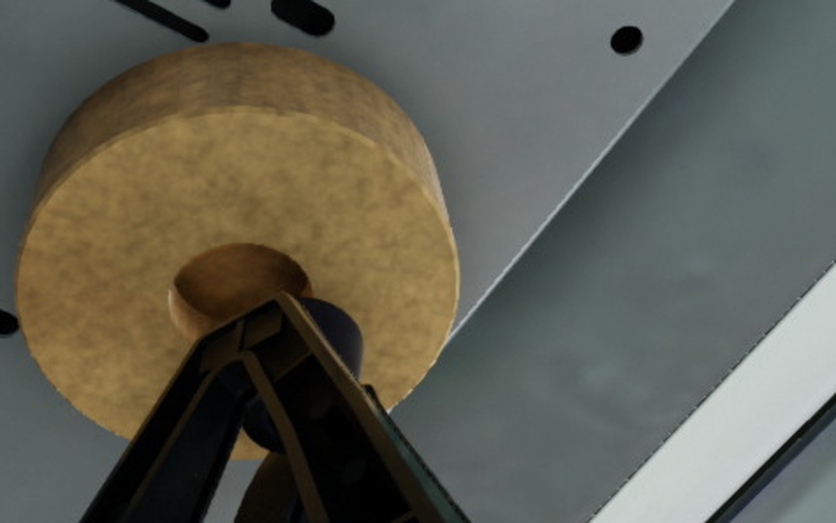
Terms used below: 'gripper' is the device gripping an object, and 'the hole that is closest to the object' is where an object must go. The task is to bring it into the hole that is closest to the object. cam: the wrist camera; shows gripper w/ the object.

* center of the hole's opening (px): (241, 301)
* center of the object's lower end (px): (294, 348)
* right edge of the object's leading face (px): (363, 345)
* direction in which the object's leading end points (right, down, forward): [-0.08, -0.52, 0.85]
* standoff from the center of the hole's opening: 7 mm
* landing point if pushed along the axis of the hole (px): (292, 314)

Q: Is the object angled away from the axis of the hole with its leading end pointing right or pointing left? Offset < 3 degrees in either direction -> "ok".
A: ok

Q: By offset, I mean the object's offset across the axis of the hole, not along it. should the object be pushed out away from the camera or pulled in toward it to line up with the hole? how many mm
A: pulled in toward the camera, 3 mm

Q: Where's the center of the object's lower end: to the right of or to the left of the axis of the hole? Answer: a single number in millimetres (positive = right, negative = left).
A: 7
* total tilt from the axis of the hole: 1 degree
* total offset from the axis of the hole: 7 mm
